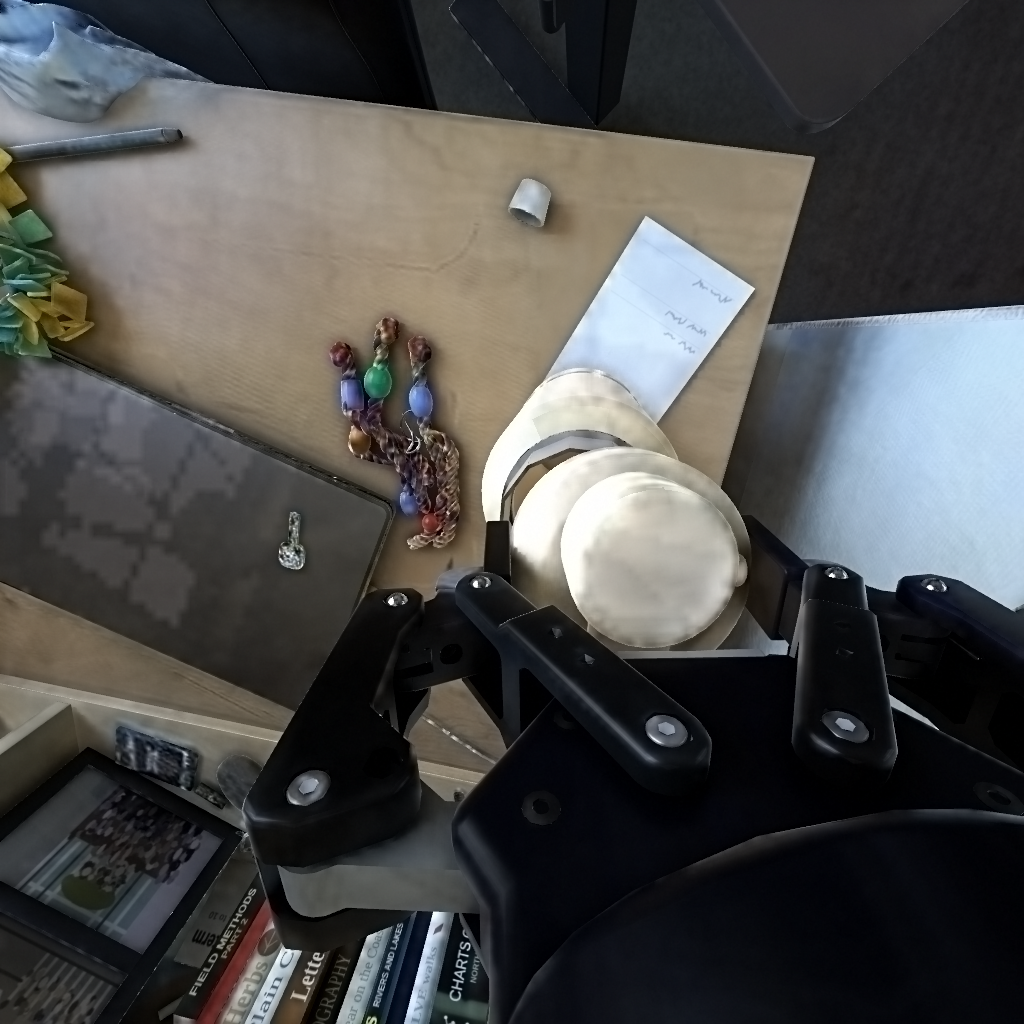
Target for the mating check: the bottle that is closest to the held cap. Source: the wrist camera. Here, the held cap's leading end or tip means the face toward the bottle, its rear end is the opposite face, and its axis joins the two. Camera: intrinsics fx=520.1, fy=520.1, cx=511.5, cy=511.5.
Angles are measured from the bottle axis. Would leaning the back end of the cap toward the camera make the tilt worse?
Yes
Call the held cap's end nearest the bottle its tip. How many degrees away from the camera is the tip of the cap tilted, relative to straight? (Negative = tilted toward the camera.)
5°
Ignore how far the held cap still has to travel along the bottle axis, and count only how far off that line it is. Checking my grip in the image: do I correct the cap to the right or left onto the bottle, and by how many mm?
Left, 11 mm
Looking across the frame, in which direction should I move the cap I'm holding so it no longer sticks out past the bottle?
To the left.
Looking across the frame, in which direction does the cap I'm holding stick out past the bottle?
To the right.
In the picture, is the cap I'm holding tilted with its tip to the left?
Yes
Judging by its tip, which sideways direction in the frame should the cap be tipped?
Right
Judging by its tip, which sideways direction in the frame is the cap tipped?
Left
